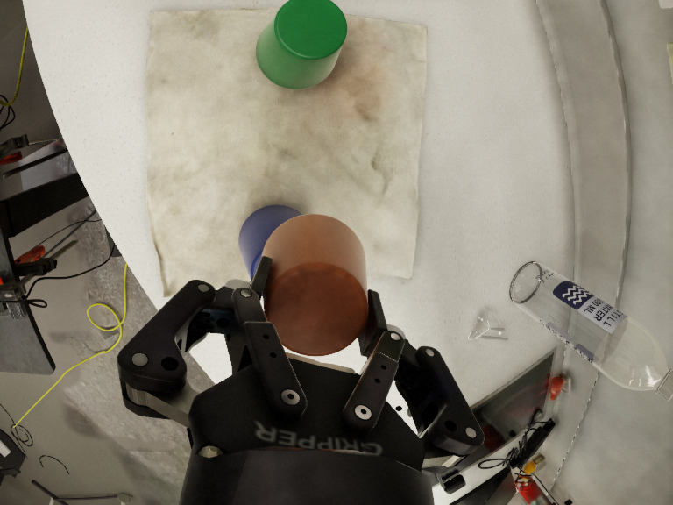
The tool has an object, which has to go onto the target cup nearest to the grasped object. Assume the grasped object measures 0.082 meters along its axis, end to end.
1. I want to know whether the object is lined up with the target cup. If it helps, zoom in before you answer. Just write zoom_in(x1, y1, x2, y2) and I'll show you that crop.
zoom_in(230, 180, 430, 380)
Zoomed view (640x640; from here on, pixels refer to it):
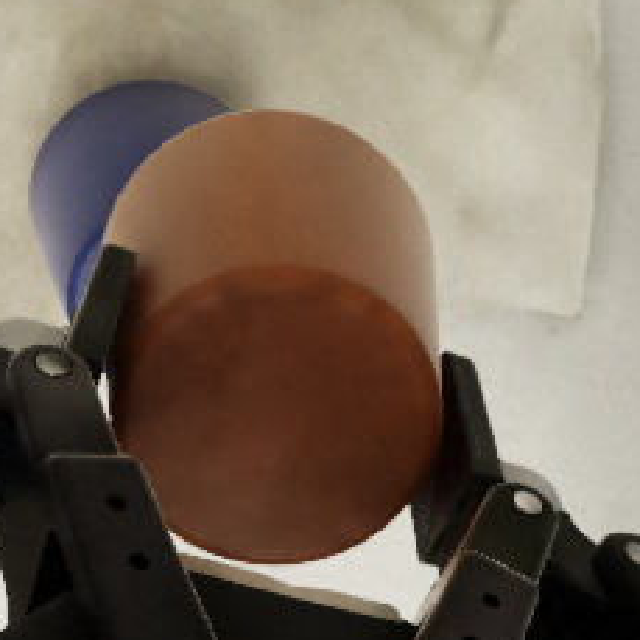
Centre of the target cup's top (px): [174, 303]
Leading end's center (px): [267, 275]
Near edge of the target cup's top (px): [140, 209]
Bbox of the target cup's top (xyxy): [70, 203, 276, 395]
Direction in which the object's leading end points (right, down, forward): [-0.09, -0.26, 0.96]
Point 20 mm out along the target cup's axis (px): [183, 339]
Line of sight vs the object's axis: 17°
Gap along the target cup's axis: 15.9 mm
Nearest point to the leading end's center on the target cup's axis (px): [181, 331]
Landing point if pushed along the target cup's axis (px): [256, 249]

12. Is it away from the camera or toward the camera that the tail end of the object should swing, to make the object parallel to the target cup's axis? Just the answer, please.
Away

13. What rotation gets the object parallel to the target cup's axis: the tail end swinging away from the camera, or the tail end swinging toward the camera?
Away

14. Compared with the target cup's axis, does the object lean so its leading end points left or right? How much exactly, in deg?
Right, 7°

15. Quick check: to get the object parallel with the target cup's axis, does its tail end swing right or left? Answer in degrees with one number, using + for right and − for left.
7

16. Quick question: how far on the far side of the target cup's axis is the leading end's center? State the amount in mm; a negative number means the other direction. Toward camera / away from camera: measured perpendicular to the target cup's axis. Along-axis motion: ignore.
-6.5

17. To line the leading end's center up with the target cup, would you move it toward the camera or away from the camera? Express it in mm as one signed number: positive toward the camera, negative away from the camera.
-6.5
